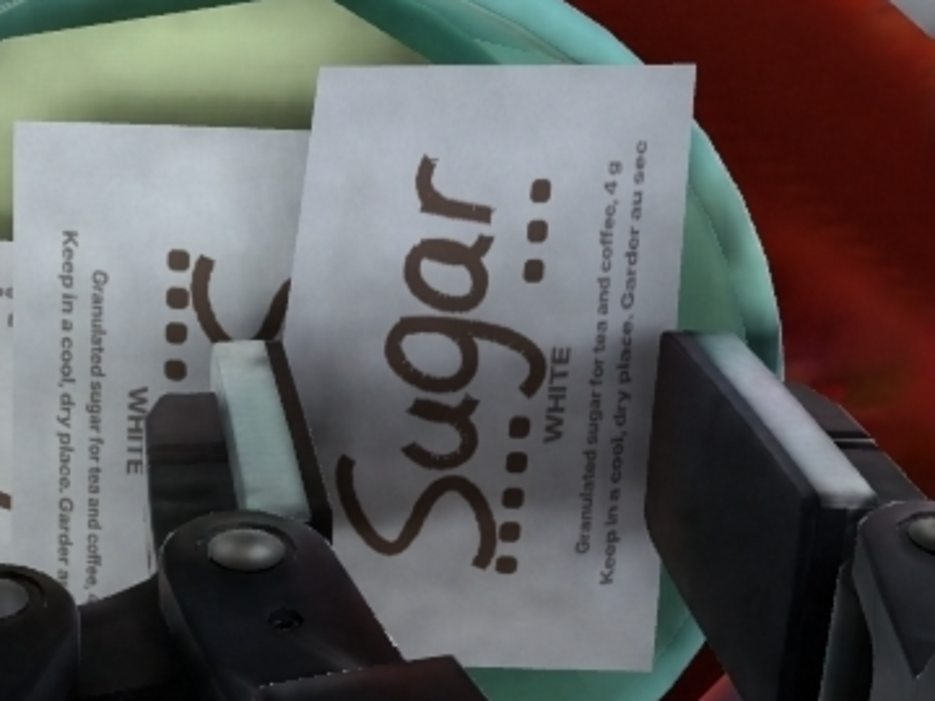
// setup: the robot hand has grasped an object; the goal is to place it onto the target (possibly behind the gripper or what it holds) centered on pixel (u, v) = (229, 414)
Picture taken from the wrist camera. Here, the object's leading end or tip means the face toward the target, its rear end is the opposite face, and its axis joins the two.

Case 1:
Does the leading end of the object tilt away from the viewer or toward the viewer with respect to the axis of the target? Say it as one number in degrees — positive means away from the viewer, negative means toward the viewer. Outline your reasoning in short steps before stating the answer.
If it were straight, the object would be seen about 30° from end-on
It's seen about 30° from end-on
Its rear end leans 30 - 30 = 0°
Answer: 0
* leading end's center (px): [473, 390]
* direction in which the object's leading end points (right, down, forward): [-0.01, -0.41, 0.91]
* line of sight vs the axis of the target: 29°
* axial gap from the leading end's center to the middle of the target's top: 4.7 mm
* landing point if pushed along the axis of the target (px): [463, 368]
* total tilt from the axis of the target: 1°
